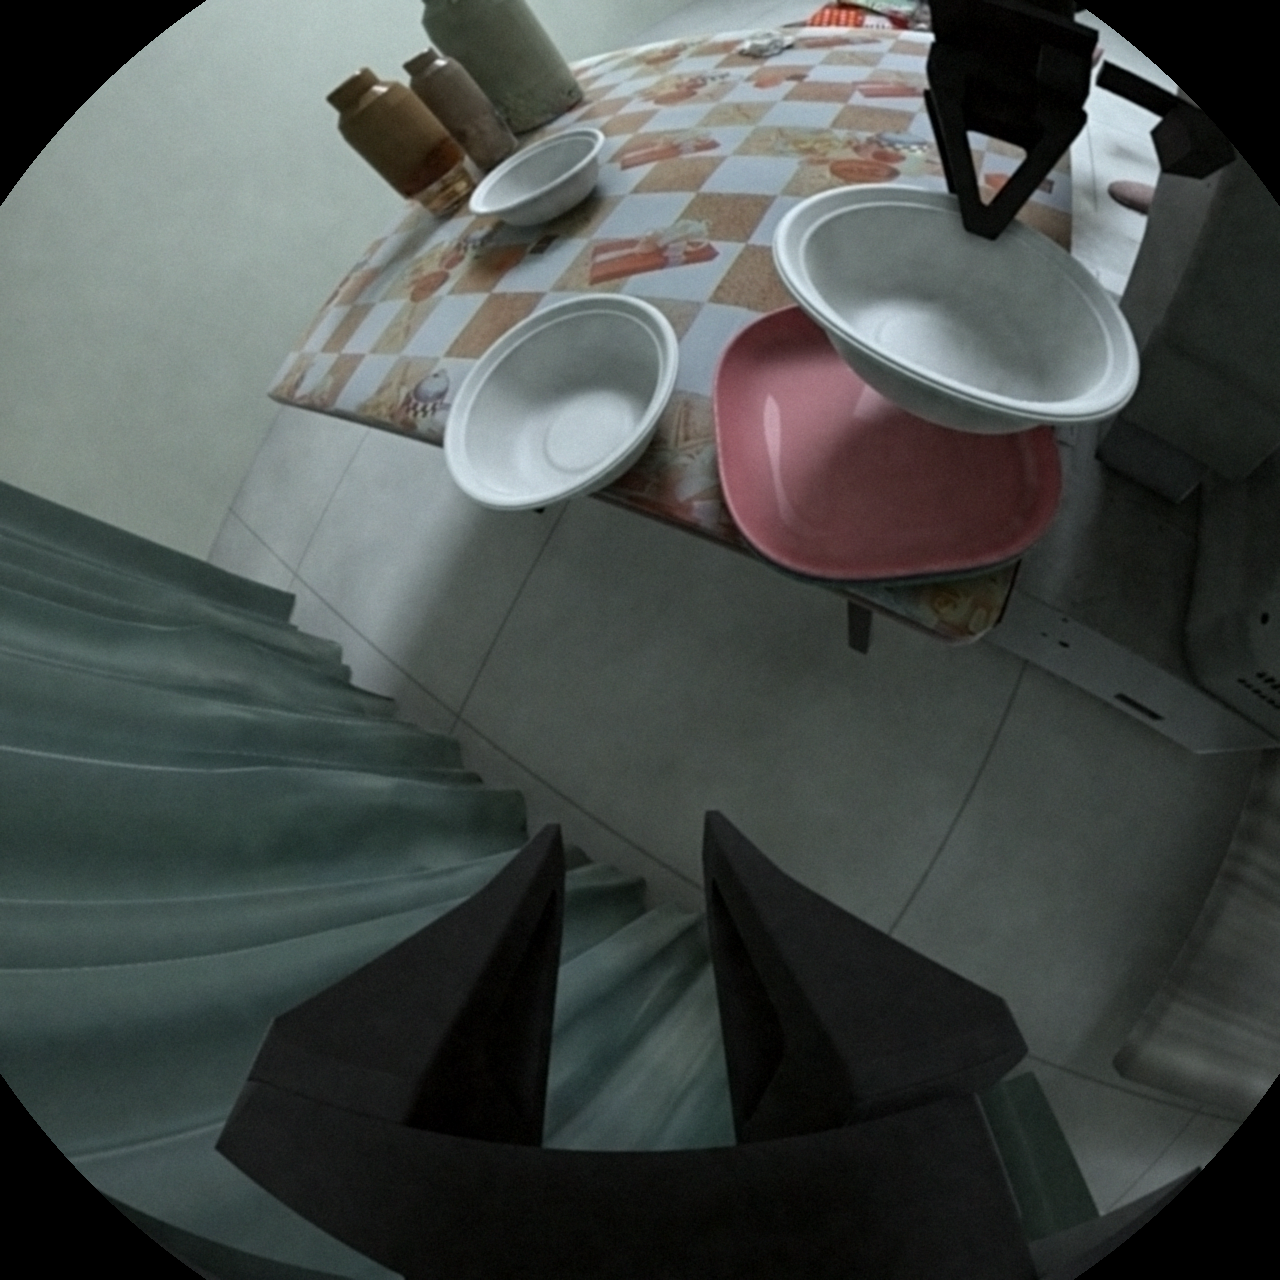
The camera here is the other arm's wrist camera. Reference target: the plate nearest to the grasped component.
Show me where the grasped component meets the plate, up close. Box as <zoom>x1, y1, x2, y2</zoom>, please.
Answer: <zoom>490, 90, 1140, 740</zoom>
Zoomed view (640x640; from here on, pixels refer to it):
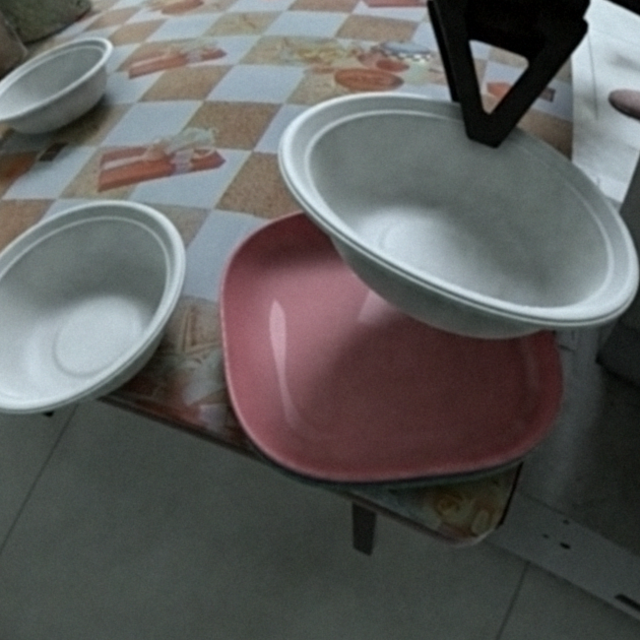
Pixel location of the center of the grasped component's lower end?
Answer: (445, 259)
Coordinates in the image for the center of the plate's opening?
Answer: (386, 313)
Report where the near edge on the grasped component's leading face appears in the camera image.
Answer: (445, 327)
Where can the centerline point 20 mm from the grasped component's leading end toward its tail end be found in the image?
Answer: (457, 223)
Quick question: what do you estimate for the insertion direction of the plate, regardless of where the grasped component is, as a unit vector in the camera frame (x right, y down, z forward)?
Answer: [0.38, 0.21, 0.90]
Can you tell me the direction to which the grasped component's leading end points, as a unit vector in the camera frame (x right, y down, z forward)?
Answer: [0.19, 0.29, 0.94]
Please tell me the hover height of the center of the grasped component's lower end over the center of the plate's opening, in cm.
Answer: 1.6
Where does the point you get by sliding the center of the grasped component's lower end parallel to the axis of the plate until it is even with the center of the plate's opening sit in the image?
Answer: (442, 282)
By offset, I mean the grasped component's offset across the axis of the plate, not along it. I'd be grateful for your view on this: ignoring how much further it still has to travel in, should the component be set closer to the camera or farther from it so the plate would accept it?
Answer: closer
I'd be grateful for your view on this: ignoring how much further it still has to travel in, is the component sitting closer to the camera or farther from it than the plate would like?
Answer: farther
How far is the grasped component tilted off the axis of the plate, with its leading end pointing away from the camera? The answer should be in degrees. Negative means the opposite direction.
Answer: -7.1
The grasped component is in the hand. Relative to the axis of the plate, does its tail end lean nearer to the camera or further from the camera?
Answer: further
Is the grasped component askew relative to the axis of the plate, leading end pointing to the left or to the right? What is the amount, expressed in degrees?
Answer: 9.6° left
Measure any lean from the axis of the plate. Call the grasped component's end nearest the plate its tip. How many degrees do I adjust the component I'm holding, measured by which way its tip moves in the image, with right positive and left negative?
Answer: 9.6°
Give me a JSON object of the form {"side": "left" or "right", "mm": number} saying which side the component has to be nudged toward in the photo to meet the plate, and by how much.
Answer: {"side": "left", "mm": 23}
